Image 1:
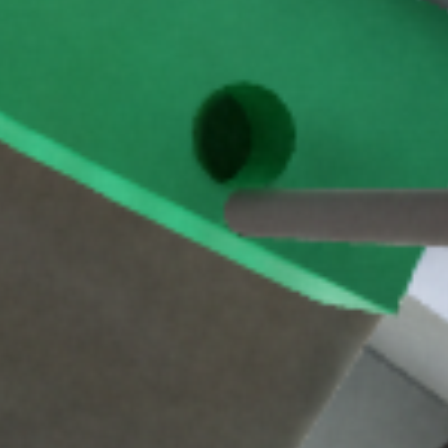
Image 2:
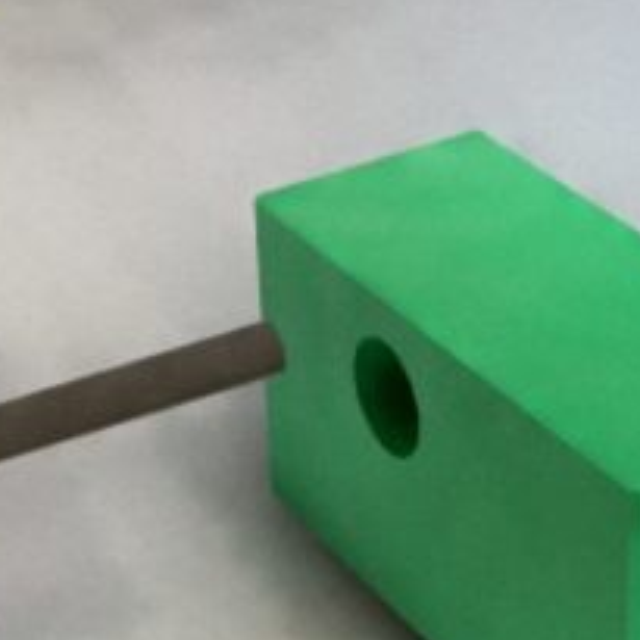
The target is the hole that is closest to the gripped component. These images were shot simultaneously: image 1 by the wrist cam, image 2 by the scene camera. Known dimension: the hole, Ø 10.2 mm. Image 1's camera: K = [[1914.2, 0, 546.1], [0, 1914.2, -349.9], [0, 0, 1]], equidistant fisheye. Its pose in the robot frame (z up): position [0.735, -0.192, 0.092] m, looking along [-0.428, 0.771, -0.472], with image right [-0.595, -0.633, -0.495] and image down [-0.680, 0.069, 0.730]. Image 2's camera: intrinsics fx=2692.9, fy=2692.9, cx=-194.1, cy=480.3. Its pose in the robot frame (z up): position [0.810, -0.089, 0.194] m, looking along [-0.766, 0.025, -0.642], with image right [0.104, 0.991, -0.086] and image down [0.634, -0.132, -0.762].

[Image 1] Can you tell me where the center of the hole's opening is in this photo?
[244, 136]

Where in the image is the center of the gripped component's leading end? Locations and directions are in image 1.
[246, 211]

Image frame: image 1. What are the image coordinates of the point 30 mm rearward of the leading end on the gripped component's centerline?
[410, 216]

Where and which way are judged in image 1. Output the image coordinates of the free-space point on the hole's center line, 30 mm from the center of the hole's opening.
[363, 132]

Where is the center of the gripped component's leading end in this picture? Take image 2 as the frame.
[273, 346]

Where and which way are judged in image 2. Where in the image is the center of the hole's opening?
[386, 397]

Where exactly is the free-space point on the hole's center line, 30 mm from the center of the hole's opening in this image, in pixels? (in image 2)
[42, 507]

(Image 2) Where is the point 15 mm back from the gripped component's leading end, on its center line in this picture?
[93, 403]

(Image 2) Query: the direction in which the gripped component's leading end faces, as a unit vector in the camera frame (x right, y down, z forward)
[0.95, -0.30, 0.12]

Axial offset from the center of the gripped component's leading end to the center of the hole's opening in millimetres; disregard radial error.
9.4 mm

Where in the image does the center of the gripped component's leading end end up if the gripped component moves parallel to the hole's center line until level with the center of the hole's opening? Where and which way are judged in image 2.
[381, 313]

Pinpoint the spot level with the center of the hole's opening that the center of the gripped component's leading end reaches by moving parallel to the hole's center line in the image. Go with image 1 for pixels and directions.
[214, 208]

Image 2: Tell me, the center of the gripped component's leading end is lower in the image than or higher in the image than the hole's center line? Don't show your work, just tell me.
higher

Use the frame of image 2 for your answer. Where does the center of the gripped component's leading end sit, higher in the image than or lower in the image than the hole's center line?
higher

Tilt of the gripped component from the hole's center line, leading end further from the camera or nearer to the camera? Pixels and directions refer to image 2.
nearer

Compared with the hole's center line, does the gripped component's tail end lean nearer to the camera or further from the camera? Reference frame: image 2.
further

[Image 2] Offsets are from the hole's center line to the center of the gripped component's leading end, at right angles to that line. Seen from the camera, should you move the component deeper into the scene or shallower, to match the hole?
Deeper

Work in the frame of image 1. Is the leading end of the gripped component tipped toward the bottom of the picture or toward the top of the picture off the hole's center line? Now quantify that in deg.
down, 0.9°
